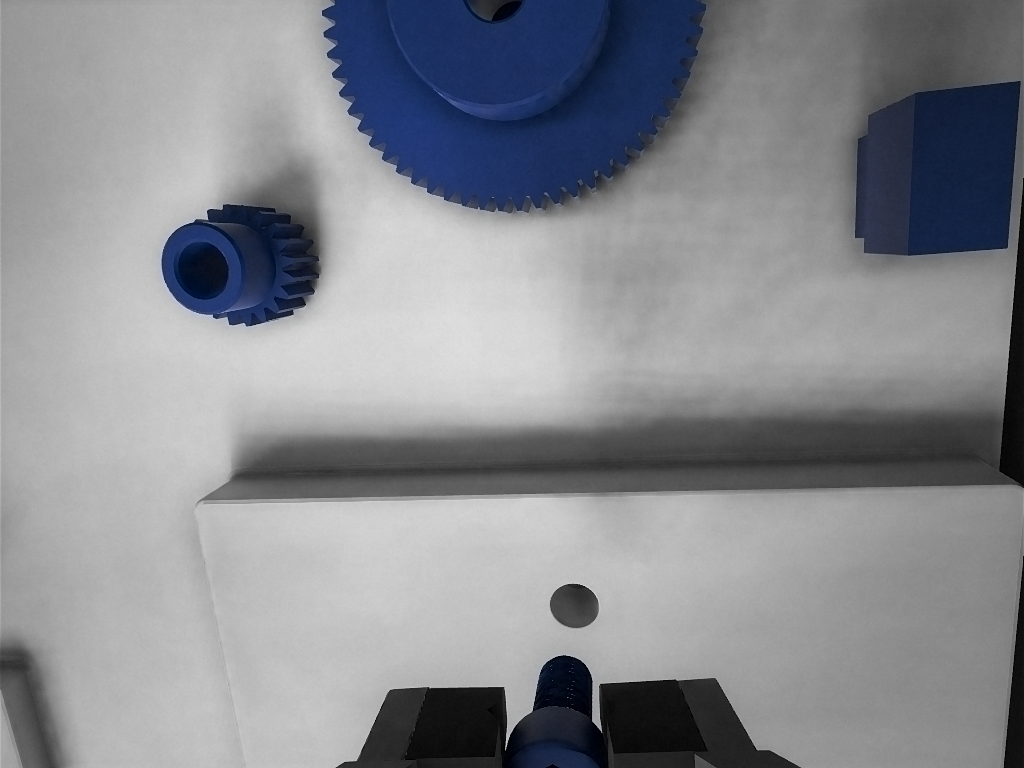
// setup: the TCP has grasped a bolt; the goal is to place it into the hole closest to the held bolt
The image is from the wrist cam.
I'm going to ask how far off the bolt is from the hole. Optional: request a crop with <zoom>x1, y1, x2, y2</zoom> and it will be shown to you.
<zoom>420, 458, 730, 768</zoom>
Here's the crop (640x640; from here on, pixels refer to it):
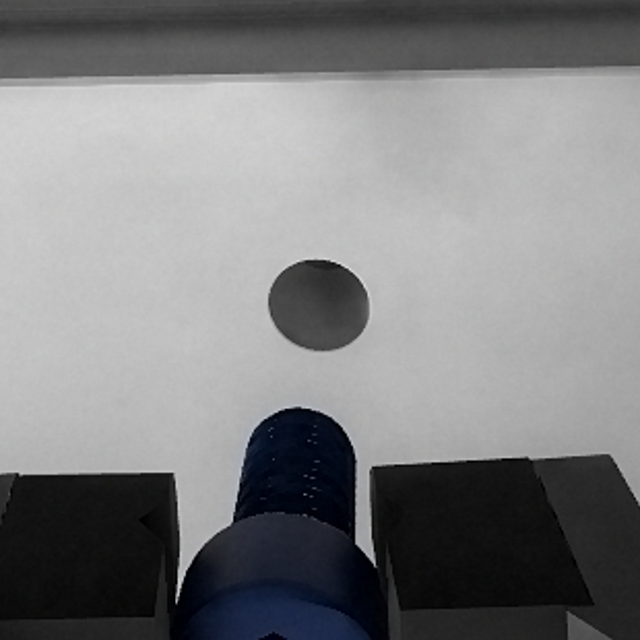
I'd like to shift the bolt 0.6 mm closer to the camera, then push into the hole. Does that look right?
No. That move goes the wrong way. Swing the bolt's back end 12° farther from the camera, pivoting on its leading end. Move the bolt 0.6 mm farther from the camera. Then push it straight in.
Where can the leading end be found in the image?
[300, 458]
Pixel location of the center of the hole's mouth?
[319, 305]
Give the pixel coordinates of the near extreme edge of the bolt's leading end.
[305, 404]
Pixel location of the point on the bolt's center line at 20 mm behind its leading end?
[285, 615]
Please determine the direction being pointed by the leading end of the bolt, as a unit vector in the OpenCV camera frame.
[0.13, -0.01, 0.99]
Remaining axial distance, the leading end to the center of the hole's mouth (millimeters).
21.7 mm
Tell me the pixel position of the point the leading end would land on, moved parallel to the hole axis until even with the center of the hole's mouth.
[316, 299]
